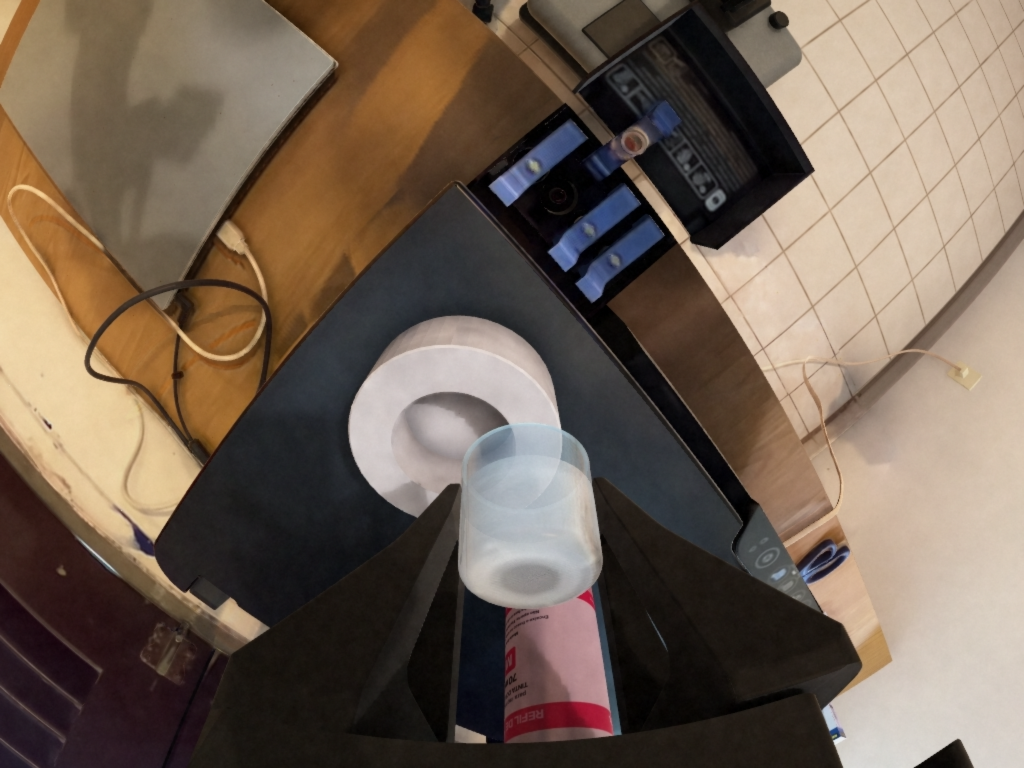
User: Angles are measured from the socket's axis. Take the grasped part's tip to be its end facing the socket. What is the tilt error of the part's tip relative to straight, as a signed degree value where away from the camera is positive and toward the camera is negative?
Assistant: -7.5°
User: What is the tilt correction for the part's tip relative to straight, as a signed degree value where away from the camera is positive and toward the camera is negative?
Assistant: +7.5°
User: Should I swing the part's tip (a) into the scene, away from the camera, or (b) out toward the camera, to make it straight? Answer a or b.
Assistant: a
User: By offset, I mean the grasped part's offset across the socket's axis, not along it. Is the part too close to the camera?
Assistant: Yes.
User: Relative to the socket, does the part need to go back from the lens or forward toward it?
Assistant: Back from the lens, 3.7 mm.
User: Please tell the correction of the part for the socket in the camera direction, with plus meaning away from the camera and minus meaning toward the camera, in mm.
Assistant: +3.7 mm
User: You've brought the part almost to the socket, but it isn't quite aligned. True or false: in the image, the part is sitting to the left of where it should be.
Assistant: False
